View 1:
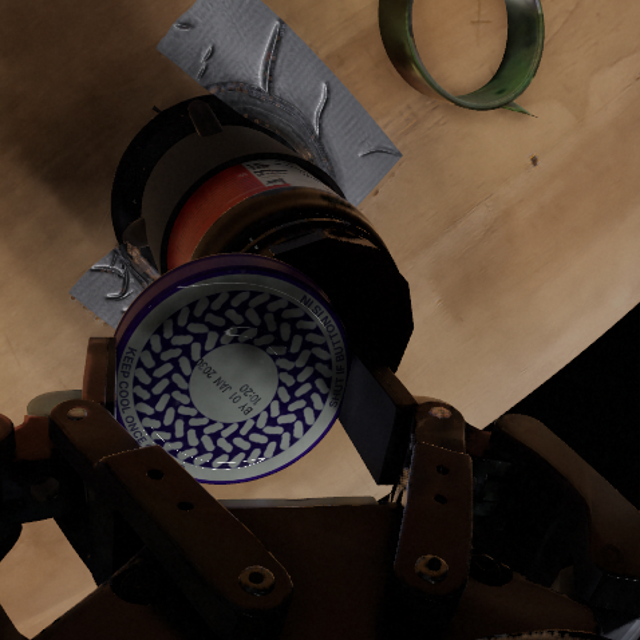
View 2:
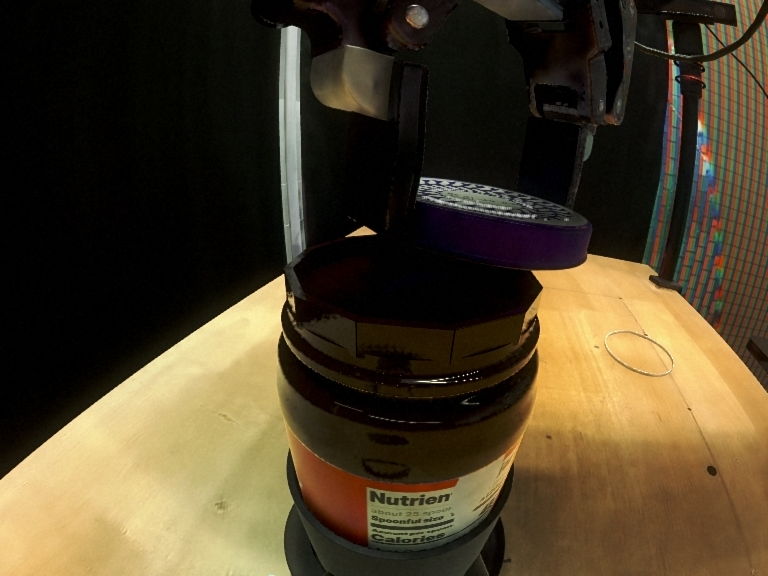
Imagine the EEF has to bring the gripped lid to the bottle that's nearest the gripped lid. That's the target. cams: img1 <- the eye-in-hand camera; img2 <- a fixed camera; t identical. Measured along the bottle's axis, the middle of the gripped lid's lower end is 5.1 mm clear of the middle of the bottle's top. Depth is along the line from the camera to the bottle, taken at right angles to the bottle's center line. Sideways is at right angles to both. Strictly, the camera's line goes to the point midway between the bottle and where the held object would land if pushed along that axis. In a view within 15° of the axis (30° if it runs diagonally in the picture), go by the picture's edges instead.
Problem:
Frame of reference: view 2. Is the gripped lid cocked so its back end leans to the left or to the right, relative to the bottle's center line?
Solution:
Right

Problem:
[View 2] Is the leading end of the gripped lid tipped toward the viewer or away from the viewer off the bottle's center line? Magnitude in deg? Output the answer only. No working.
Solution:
Away, 1 degree

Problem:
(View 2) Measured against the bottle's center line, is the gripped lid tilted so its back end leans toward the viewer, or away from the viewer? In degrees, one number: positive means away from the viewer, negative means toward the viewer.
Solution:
-1

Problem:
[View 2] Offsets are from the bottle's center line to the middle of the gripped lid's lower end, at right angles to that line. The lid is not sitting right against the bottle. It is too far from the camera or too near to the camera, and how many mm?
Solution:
Too far from the camera, by 24.4 mm.

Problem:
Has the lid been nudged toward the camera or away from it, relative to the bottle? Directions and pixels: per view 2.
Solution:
Away from it
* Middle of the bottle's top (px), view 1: (321, 337)
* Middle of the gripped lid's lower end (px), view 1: (228, 369)
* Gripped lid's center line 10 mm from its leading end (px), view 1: (235, 387)
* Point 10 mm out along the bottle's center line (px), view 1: (333, 355)
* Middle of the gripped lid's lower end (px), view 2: (476, 226)
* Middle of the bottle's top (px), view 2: (414, 264)
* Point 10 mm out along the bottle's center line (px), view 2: (416, 222)
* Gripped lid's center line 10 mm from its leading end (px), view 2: (482, 193)
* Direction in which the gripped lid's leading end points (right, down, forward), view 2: [-0.10, 0.90, 0.43]
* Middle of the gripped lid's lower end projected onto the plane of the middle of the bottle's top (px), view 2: (474, 243)
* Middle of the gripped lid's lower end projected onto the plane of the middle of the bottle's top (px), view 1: (225, 360)
